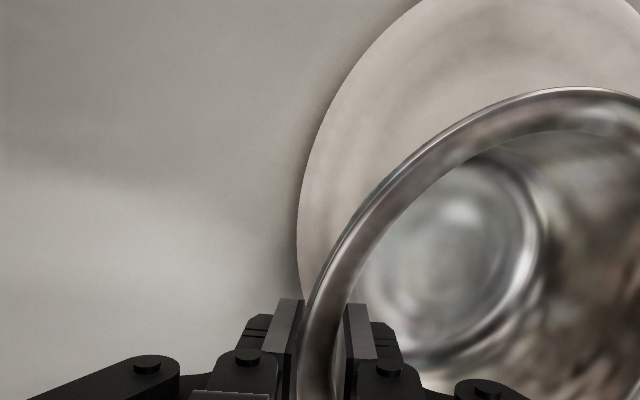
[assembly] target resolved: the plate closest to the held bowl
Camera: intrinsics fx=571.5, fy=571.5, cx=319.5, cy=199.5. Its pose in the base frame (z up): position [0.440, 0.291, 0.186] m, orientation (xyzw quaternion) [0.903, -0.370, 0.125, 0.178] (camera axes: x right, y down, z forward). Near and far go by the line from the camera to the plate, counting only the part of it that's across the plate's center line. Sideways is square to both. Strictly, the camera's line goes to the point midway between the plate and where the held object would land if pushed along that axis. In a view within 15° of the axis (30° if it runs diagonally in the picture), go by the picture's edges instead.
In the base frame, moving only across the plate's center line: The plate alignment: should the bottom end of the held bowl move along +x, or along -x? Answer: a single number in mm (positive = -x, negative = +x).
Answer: -38.2

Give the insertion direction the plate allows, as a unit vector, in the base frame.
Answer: [0.00, 0.00, -1.00]

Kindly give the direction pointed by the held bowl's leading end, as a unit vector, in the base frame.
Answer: [0.09, 0.07, -0.99]

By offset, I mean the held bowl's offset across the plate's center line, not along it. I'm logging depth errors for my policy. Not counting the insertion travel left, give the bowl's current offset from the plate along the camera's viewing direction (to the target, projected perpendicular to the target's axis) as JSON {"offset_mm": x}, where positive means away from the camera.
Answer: {"offset_mm": -33.1}

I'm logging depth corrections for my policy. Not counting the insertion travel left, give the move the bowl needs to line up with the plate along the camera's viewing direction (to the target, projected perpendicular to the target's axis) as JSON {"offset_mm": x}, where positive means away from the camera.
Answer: {"offset_mm": 33.1}

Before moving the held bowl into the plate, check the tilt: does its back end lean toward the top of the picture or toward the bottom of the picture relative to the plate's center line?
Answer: down

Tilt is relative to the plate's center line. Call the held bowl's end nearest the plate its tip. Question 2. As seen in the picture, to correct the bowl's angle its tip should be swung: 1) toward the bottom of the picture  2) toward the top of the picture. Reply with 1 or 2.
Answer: 1

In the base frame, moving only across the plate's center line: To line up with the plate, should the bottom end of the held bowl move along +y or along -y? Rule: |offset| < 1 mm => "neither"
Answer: -y

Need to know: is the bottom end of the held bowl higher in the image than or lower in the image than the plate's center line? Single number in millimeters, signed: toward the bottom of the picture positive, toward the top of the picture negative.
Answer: 28.0

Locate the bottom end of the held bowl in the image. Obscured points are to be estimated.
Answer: (441,261)

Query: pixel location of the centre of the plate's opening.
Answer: (521,213)

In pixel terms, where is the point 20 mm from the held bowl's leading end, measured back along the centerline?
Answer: (474,288)

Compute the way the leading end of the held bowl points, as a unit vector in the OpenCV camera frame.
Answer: [-0.33, -0.34, 0.88]

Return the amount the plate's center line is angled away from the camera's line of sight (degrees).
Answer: 43

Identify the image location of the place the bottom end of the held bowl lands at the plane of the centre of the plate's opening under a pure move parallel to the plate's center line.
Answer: (425,251)

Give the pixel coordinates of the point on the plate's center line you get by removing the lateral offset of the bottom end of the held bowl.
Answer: (541,220)

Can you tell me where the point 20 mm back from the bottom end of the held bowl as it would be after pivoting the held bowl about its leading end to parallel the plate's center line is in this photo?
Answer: (476,281)
